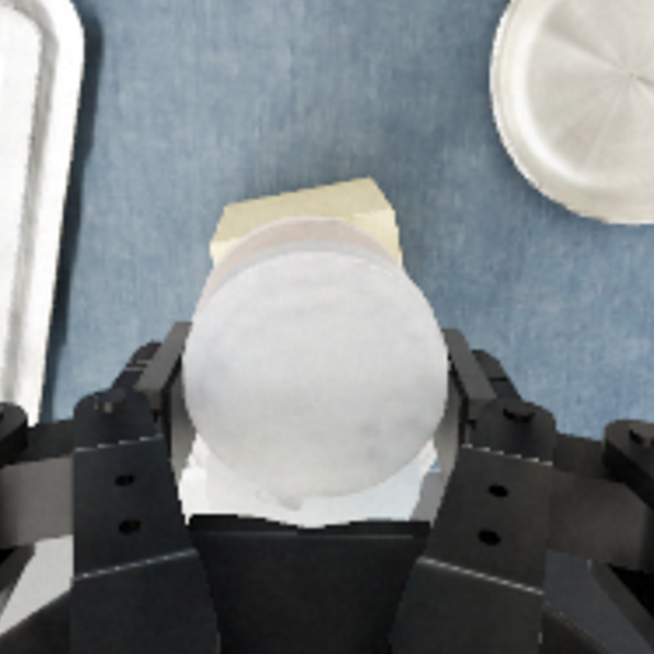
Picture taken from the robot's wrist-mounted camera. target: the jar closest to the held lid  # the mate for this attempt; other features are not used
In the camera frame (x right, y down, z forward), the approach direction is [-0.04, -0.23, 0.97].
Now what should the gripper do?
Swing the held lid's tail end 3° to the right, pivoting on its leading end. Move the held lid 2.5 mm to the left and 30.0 mm further from the camera. Then push it straight on.
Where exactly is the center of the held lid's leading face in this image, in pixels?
(315,359)
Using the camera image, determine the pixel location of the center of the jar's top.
(314,480)
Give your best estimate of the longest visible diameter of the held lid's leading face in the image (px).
250 px
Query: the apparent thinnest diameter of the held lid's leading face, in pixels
231 px
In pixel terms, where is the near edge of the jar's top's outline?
(305,380)
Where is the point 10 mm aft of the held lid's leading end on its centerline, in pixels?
(315,381)
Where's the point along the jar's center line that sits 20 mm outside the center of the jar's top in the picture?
(318,544)
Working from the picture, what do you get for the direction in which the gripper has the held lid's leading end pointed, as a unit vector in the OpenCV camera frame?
[0.01, -0.22, 0.97]
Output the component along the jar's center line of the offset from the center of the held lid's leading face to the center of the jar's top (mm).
2.3 mm
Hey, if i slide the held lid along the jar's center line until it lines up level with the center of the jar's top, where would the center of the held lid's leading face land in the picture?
(315,354)
